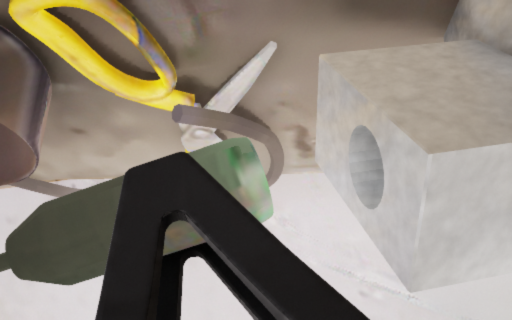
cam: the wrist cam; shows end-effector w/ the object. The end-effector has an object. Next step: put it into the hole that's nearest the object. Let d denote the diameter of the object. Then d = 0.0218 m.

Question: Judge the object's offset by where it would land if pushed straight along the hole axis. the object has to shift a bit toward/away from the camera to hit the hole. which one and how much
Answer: away, 13.5 mm
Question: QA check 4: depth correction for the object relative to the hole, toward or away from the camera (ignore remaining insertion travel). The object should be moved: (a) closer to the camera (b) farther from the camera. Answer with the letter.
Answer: b
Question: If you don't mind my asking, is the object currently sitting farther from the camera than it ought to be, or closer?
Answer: closer
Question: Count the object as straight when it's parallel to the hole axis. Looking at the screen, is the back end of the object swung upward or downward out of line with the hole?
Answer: downward
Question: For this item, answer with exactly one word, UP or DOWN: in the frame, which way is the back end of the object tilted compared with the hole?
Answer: DOWN
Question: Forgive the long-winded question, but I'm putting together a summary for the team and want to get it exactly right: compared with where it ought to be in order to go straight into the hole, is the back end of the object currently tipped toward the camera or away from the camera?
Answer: Away
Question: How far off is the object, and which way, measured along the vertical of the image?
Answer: 1.5 mm toward the top
